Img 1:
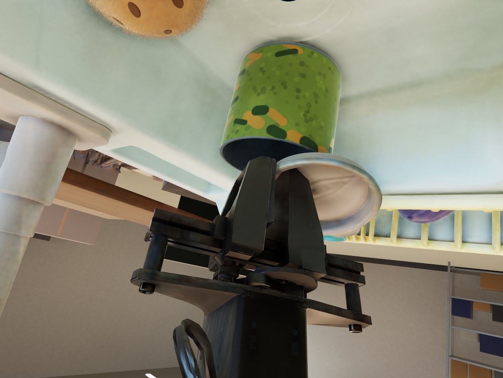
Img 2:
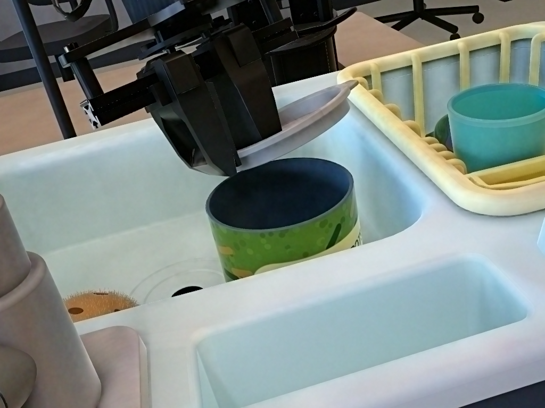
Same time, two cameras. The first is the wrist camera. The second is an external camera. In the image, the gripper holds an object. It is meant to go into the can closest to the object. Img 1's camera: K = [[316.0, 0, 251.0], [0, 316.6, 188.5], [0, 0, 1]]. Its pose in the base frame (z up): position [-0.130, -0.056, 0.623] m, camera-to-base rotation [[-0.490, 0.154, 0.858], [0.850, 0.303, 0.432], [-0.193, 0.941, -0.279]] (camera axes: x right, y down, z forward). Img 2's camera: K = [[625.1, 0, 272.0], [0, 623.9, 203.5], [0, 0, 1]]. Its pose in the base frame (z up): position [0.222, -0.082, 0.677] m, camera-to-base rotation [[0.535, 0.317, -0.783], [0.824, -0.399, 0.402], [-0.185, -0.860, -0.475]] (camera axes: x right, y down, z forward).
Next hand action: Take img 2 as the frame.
Swing the object's back end 16° right and 12° toward the camera, pivoting on its leading end. Shift the object 0.93 cm left and 2.39 cm toward the camera. Then slide it straight in.

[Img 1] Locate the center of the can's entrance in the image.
(273, 163)

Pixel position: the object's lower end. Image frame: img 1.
(316, 190)

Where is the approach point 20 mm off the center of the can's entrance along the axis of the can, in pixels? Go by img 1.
(267, 196)

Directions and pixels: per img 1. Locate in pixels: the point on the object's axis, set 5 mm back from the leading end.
(316, 197)

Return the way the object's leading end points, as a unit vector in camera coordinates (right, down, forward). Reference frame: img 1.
[0.15, -0.79, 0.60]

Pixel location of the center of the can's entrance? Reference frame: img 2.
(278, 190)

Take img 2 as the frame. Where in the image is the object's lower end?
(290, 137)

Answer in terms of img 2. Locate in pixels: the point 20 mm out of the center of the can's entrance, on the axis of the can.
(269, 147)

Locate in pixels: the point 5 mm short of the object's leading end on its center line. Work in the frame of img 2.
(285, 127)

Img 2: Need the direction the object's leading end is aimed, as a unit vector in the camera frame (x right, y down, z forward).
[0.46, 0.85, 0.26]

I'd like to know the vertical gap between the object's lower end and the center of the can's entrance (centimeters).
1.26 cm

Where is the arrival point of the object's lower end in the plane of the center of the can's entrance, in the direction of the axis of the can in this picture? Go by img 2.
(294, 162)

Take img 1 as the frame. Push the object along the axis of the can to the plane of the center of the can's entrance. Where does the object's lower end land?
(319, 168)
